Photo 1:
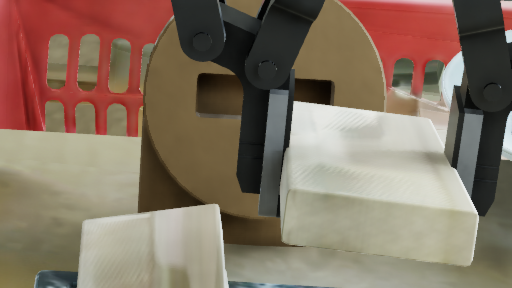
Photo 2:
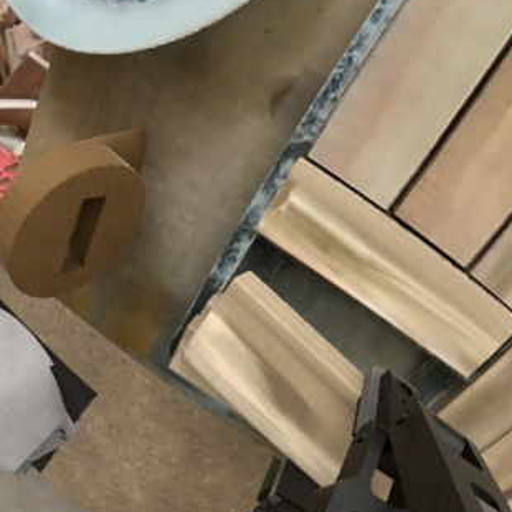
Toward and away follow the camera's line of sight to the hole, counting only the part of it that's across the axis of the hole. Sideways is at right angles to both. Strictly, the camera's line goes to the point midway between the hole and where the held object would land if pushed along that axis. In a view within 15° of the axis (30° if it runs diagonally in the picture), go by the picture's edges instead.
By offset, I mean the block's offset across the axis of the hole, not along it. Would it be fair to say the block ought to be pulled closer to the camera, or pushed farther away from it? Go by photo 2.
pushed

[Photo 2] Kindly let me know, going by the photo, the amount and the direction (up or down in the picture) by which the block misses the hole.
Up, 18.9 mm

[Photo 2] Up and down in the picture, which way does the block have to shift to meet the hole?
Down

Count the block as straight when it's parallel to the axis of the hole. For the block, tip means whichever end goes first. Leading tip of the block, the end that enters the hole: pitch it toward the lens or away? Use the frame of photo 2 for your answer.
Away

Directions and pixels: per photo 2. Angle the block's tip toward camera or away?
away

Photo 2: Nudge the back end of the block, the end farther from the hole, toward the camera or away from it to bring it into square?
Toward the camera
